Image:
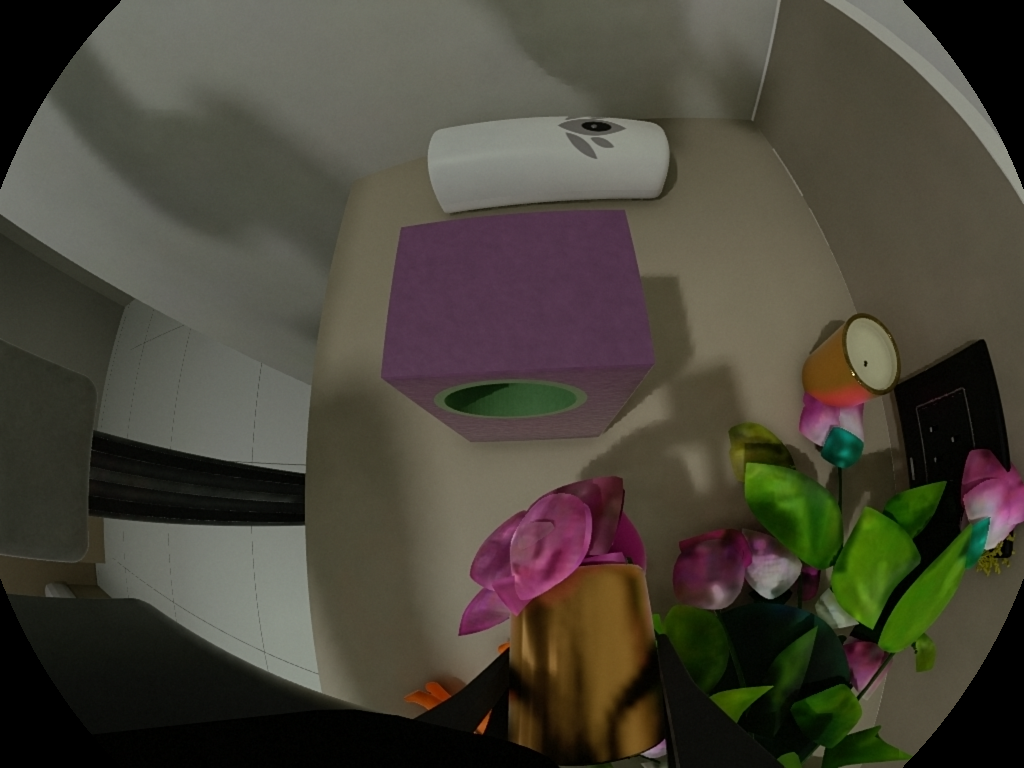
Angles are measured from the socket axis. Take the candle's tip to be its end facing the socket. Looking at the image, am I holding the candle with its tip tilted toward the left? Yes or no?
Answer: Yes

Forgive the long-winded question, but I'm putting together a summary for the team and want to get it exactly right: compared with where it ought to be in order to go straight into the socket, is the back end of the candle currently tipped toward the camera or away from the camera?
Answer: Toward

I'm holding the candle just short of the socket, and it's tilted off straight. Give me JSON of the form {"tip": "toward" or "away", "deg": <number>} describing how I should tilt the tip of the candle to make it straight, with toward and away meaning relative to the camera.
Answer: {"tip": "toward", "deg": 20}

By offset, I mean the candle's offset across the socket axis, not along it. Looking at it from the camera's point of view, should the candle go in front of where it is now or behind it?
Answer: behind

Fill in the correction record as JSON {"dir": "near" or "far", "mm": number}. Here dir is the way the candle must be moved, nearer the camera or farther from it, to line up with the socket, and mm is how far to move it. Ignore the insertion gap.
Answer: {"dir": "far", "mm": 4}

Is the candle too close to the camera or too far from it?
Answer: Too close

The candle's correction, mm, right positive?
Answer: -23 mm
